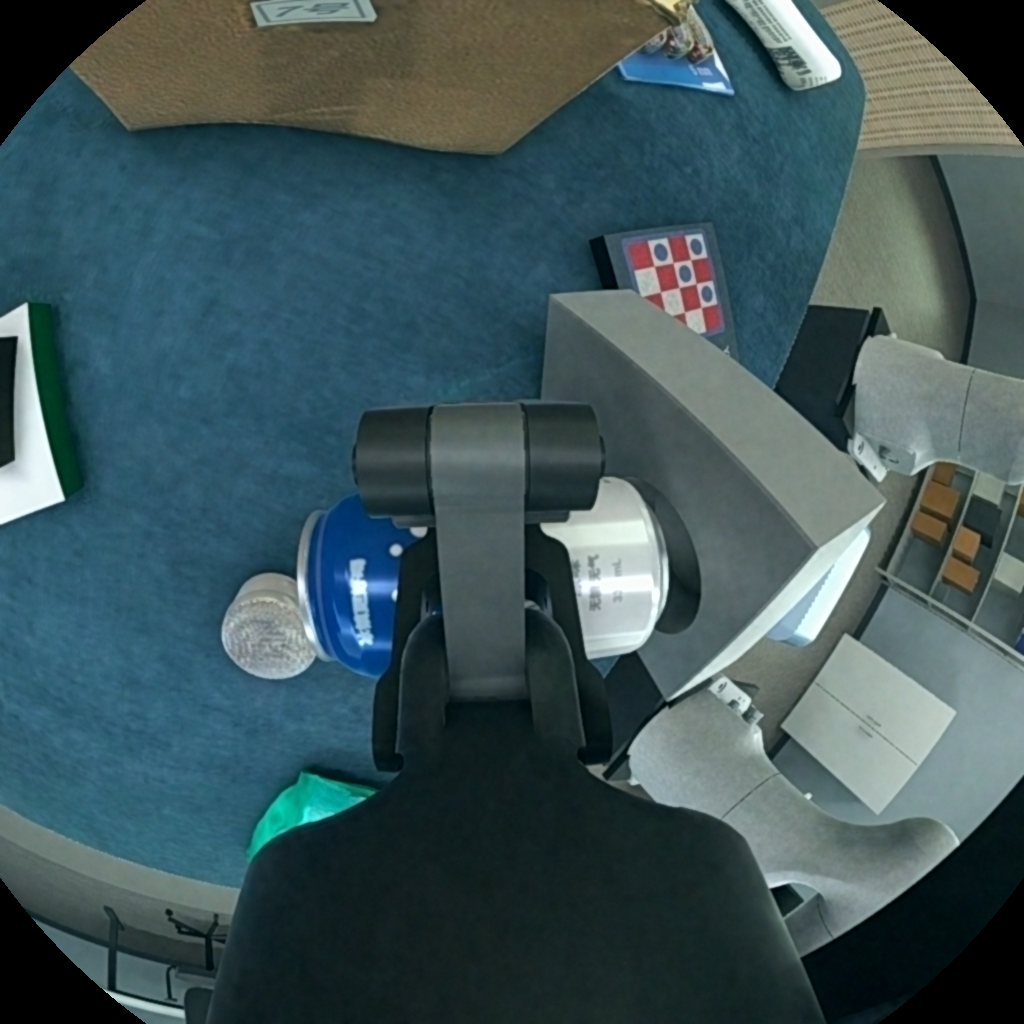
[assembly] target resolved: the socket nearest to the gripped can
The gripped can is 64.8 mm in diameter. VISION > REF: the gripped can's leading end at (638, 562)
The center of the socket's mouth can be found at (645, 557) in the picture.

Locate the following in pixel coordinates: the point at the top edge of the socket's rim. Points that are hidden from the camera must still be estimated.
(614, 482)
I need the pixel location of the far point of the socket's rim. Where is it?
(612, 571)
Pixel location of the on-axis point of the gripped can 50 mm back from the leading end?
(506, 575)
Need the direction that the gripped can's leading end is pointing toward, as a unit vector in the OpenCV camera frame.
[0.99, -0.06, 0.14]
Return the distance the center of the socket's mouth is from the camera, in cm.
18.0 cm
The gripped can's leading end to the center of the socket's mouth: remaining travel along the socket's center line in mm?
10 mm
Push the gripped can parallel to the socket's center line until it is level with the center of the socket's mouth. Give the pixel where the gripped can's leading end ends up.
(659, 554)
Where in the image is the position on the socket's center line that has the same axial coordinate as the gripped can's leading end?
(624, 566)
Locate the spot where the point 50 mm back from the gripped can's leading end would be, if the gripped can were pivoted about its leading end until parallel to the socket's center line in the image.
(515, 609)
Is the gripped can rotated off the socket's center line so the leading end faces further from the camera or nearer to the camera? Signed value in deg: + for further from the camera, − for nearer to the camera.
-5
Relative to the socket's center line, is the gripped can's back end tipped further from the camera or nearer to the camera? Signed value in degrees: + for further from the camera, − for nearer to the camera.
+5
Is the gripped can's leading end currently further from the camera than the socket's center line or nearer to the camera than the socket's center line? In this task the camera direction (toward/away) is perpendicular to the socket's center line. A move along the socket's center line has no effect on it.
nearer
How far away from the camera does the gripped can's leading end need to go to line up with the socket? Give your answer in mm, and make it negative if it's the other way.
+11
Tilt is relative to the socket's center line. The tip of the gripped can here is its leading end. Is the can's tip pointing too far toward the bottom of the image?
Yes
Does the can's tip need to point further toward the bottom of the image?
No
